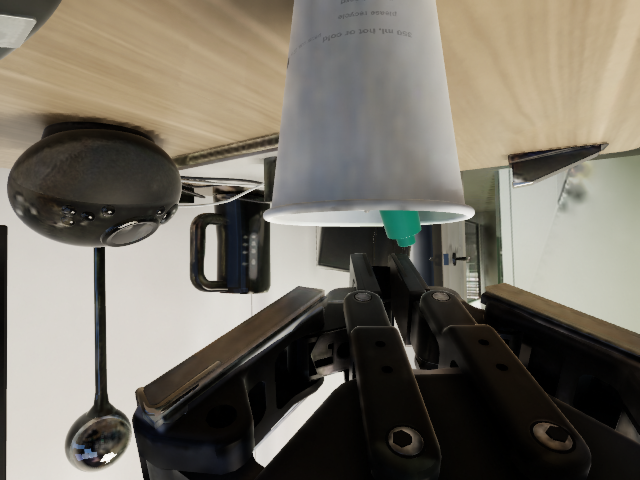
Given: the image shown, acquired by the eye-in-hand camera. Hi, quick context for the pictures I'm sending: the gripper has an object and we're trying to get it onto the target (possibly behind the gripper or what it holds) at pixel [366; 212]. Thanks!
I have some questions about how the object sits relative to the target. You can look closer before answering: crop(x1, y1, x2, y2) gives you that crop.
crop(310, 170, 420, 280)
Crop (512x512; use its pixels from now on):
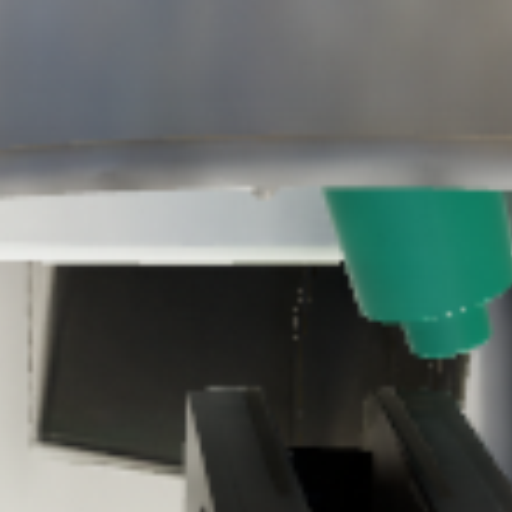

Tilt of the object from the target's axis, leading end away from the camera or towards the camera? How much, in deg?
0°

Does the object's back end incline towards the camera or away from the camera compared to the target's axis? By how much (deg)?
0°

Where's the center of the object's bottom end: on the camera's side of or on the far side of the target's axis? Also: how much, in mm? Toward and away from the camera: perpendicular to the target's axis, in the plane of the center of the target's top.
Can't tell exactly from this view: somewhere between 26.0 mm to the camera's side and 5.0 mm to the camera's side. A closer look or another angle would help.

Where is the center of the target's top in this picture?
(264, 198)

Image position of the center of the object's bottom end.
(312, 449)

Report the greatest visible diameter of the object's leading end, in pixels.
137 px

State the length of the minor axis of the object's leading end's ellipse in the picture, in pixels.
6 px

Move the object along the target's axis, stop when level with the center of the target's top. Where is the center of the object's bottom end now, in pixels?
(305, 188)

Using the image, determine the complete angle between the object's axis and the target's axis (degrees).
1°
